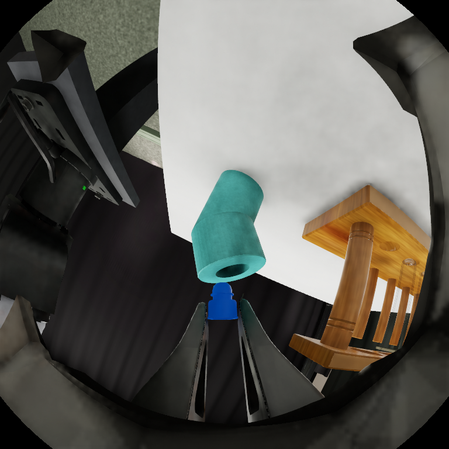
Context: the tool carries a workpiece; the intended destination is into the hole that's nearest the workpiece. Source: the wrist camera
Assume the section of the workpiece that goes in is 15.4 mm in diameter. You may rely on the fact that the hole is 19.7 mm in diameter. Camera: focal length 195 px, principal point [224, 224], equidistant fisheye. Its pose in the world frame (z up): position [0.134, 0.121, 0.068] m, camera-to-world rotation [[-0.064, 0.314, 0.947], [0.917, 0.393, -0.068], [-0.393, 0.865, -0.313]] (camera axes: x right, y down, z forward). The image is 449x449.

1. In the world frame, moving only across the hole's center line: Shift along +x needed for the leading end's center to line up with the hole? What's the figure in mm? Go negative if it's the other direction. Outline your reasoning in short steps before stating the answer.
Move right ≈ 7.5 mm, along [-0.09, 0.80, -0.59]
Move to the far side ≈ -1.9 mm, along [0.96, 0.23, 0.17]
x: 7.5 × -0.09 + -1.9 × 0.96 = -2.5 mm
Answer: -2.5
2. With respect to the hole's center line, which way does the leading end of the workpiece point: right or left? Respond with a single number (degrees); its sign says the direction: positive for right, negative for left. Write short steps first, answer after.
Leading end at [222, 283]
20 mm back along its center line: [222, 318]
If it were straight, that would be at [229, 317]
The difference has a component of 7.2 px left
At about 1.87 px/mm, that's 7.2 / 1.87 = 3.9 mm
Its back end leans asin(3.9 / 20) = 11° that way, so its leading end points right
Answer: 11
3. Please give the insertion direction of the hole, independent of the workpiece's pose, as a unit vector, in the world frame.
[0.27, -0.55, -0.79]
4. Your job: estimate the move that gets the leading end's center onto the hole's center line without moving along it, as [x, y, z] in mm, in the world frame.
[-2.4, 5.6, -4.8]
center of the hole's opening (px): [232, 271]
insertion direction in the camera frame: [-0.21, -0.81, 0.54]
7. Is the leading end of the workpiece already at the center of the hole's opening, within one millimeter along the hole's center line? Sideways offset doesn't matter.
no
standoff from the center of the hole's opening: 5.2 mm
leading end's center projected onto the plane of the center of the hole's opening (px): [220, 275]
